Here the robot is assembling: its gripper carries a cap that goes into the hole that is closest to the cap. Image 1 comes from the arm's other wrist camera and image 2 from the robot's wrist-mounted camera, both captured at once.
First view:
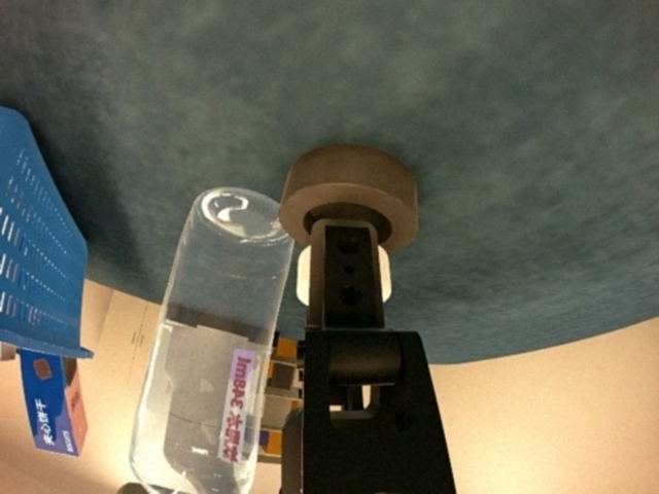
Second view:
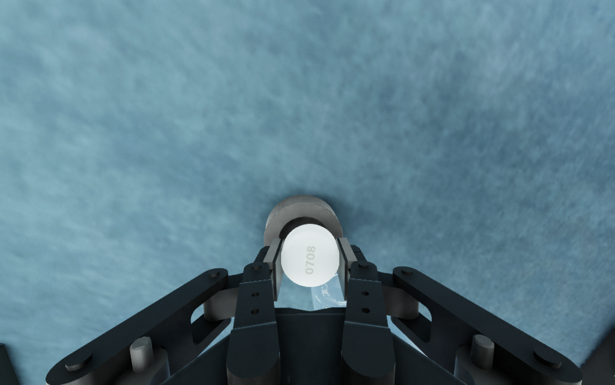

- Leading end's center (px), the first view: (343, 259)
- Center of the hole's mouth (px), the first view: (347, 228)
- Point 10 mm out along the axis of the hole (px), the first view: (344, 249)
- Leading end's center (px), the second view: (310, 249)
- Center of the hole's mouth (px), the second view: (304, 240)
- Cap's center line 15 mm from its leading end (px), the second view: (310, 259)
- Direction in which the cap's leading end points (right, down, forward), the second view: [0.00, -0.16, 0.99]
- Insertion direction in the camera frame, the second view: [-0.09, -0.27, 0.96]
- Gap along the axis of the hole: 13.0 mm
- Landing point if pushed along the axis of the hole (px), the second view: (308, 240)
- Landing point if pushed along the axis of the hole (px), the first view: (346, 232)
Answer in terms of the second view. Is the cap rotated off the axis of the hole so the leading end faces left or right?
Right
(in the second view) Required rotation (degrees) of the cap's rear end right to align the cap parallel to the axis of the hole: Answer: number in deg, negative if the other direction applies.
+4.2
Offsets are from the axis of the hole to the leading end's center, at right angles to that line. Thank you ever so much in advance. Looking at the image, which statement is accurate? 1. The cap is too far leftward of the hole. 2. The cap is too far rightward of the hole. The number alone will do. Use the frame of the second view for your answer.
2
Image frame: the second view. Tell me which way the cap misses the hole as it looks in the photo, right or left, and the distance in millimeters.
Right, 3.1 millimeters
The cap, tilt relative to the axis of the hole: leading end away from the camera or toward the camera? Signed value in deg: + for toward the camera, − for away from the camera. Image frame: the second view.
-7.4
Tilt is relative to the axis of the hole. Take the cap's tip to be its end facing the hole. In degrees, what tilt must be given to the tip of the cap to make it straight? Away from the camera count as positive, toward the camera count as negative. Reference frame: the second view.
-7.4°
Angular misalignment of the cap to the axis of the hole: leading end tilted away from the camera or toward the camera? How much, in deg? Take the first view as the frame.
Away, 4.7°
